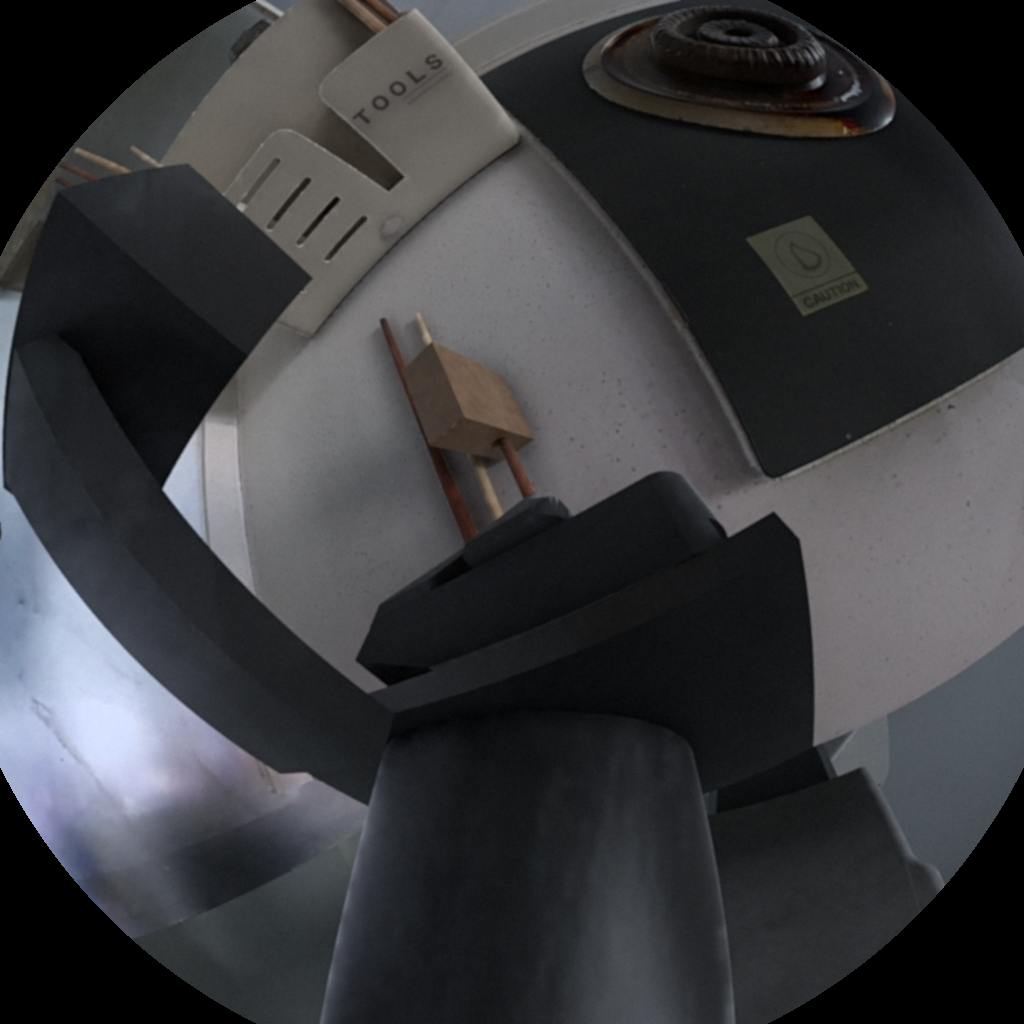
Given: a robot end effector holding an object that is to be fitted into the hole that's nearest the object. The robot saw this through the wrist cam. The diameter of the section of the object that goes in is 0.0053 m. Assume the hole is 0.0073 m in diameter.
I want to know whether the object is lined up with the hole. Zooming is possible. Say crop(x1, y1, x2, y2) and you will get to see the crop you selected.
crop(460, 400, 560, 500)
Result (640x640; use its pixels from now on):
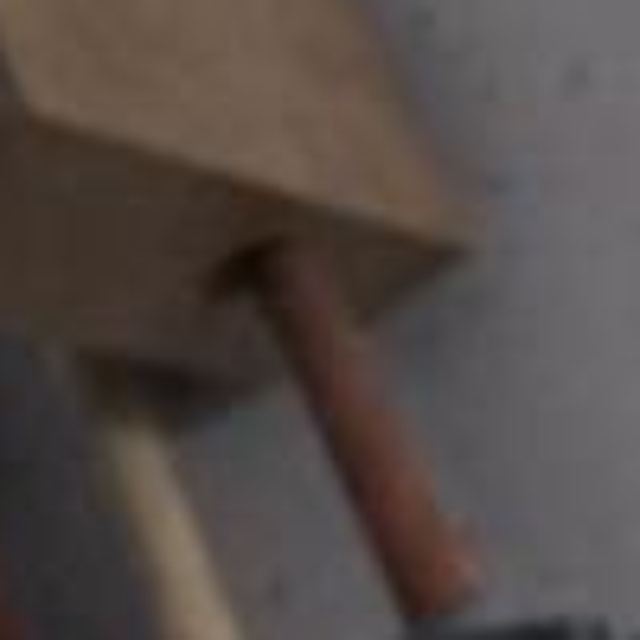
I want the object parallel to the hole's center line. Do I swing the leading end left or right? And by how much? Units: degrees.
right, 0.3 degrees
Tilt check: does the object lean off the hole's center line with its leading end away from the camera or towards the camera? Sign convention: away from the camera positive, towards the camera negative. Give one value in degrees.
-0.6
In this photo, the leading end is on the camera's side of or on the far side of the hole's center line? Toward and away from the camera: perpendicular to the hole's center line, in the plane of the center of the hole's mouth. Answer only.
camera's side
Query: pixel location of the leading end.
(276, 259)
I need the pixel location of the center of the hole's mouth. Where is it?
(250, 271)
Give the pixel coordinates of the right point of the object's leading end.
(311, 243)
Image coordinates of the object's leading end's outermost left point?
(242, 276)
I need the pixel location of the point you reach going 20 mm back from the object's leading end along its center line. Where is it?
(405, 533)
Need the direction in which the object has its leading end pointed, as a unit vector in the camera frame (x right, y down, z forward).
[-0.40, -0.89, 0.24]
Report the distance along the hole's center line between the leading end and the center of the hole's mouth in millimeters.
0.8 mm
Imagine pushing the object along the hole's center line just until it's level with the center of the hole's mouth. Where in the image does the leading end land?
(272, 250)
